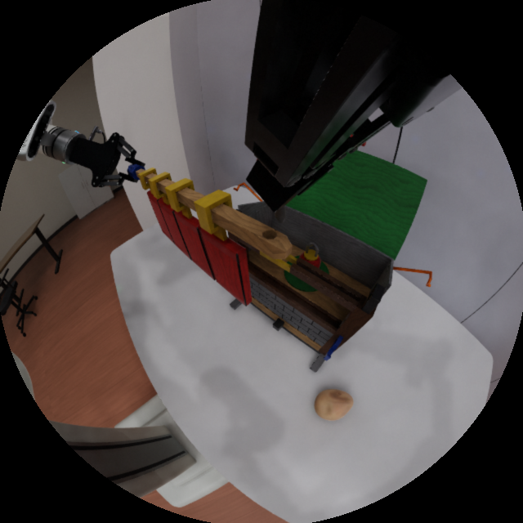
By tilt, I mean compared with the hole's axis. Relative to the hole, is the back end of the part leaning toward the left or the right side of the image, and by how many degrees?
Toward the left side, 8 degrees
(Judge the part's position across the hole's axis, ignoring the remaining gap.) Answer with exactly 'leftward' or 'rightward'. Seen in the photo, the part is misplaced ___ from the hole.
rightward
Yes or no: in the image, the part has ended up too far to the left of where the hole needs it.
No
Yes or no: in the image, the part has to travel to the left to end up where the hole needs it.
Yes
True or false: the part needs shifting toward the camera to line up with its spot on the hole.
True
